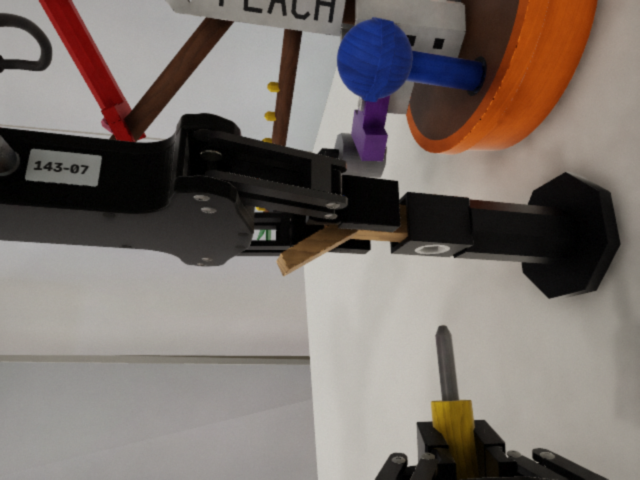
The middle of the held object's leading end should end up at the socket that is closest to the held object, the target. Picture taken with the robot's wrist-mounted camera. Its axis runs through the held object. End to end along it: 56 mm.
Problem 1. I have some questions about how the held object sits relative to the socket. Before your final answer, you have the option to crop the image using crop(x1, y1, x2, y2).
crop(330, 210, 570, 450)
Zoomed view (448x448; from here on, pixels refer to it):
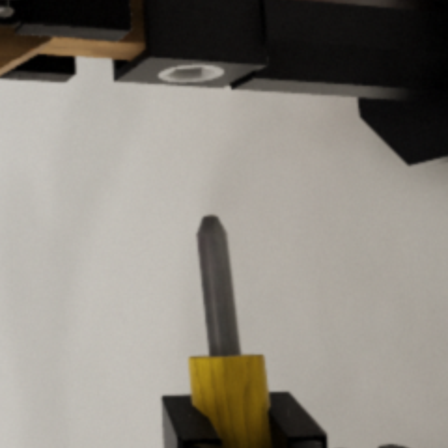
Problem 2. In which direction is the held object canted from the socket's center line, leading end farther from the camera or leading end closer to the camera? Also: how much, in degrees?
0°
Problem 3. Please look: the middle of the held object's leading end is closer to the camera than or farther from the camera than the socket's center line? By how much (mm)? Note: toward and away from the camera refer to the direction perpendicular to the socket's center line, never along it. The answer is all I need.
5.9 mm farther
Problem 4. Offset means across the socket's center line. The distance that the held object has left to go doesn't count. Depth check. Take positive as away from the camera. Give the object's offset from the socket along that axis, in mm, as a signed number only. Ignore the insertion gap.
+5.9
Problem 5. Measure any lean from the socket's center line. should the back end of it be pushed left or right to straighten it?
left
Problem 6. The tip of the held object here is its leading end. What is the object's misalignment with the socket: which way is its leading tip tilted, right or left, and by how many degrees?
Left, 2 degrees
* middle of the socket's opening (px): (190, 73)
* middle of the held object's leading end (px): (210, 215)
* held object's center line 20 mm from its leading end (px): (220, 313)
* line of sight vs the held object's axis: 84°
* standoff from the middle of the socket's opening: 29.9 mm
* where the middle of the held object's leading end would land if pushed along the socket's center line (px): (199, 80)
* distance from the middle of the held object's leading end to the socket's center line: 6.2 mm
